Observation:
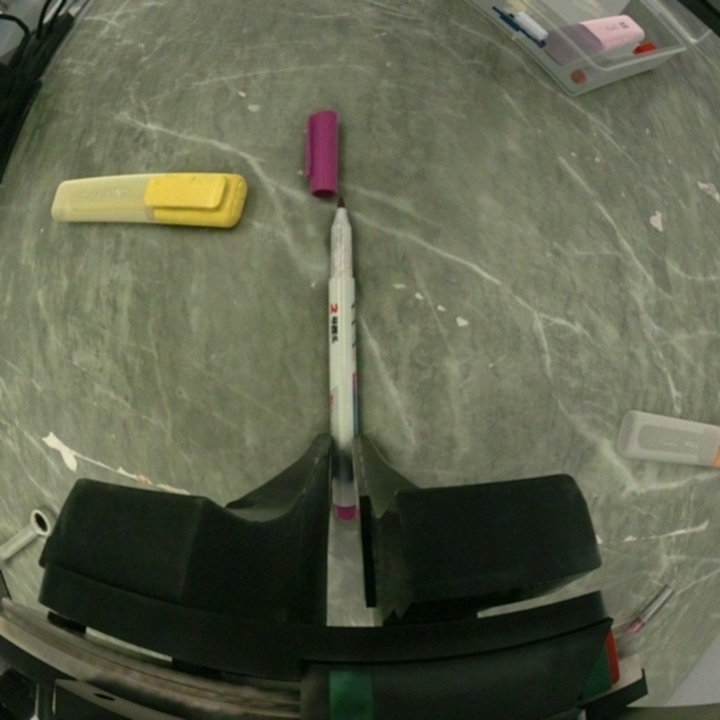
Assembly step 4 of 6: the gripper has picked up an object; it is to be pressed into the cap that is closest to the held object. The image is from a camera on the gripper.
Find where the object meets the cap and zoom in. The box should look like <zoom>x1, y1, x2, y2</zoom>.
<zoom>290, 150, 390, 250</zoom>
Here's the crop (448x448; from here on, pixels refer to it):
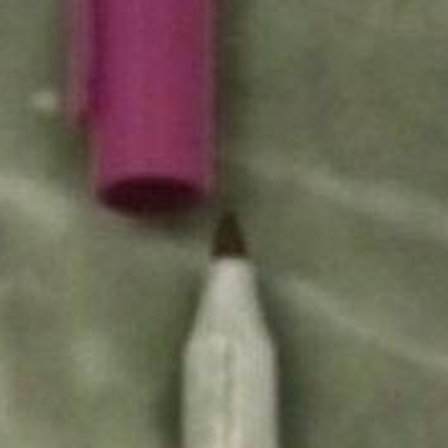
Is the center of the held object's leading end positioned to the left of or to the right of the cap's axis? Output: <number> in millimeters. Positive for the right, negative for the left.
7.2
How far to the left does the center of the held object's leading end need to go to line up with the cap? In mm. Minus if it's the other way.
7.2
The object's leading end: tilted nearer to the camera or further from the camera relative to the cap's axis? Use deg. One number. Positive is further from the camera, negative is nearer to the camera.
0
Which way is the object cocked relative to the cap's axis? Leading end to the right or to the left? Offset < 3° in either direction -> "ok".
ok
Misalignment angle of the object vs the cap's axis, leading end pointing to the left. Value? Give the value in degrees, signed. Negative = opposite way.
-1
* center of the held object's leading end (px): (229, 212)
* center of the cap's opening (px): (151, 197)
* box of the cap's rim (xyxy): [100, 176, 201, 216]
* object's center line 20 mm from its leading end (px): (229, 415)
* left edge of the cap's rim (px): (100, 198)
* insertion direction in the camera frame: [-0.03, -1.00, -0.05]
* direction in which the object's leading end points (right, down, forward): [-0.01, -1.00, -0.06]
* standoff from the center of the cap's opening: 1.9 mm
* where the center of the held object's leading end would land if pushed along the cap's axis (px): (228, 194)
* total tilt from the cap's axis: 1°
